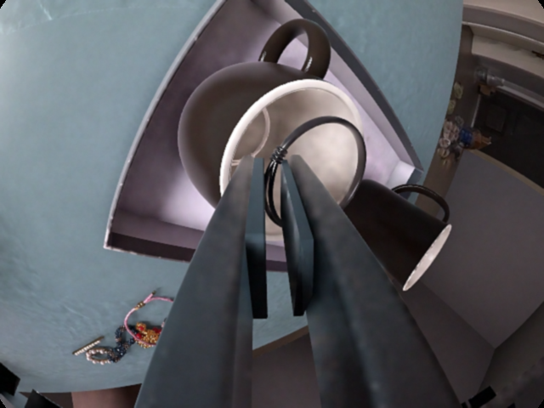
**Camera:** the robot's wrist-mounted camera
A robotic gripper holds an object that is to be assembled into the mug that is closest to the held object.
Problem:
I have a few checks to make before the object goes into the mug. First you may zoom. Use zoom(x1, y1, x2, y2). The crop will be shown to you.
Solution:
zoom(140, 10, 410, 280)
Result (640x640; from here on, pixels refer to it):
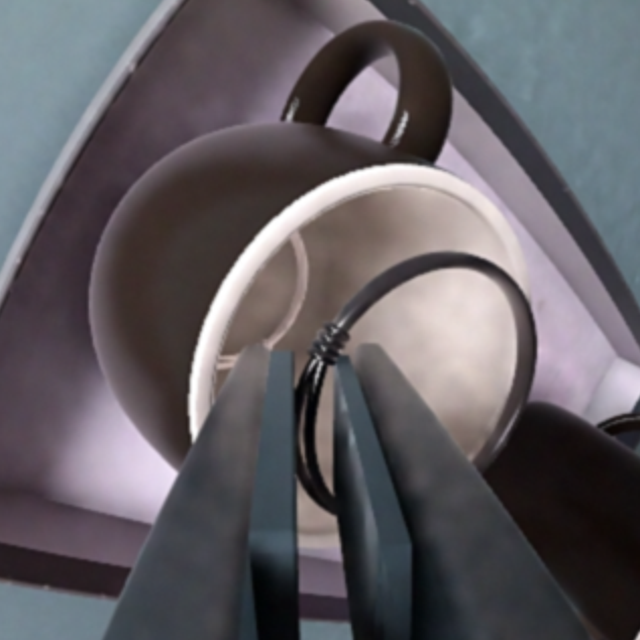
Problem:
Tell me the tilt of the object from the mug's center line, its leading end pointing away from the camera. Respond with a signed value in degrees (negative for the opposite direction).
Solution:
1
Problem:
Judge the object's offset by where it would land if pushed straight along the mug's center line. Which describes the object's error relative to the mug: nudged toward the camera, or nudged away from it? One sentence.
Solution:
It's nudged toward the camera.
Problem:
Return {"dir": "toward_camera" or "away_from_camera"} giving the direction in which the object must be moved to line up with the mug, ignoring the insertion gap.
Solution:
{"dir": "away_from_camera"}
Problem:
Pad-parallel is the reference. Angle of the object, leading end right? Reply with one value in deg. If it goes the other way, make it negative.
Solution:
-27
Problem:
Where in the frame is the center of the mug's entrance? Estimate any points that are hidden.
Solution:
(395, 379)
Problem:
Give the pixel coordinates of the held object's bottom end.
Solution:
(417, 397)
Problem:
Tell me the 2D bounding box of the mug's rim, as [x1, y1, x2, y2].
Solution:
[211, 186, 523, 537]
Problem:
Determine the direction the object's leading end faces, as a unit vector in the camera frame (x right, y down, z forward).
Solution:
[-0.48, -0.49, 0.72]
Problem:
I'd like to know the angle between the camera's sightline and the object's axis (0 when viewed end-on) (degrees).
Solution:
48
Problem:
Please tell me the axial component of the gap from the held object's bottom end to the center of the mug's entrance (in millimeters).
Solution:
9.1
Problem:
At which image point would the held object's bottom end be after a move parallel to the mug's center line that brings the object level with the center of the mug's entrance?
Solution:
(383, 374)
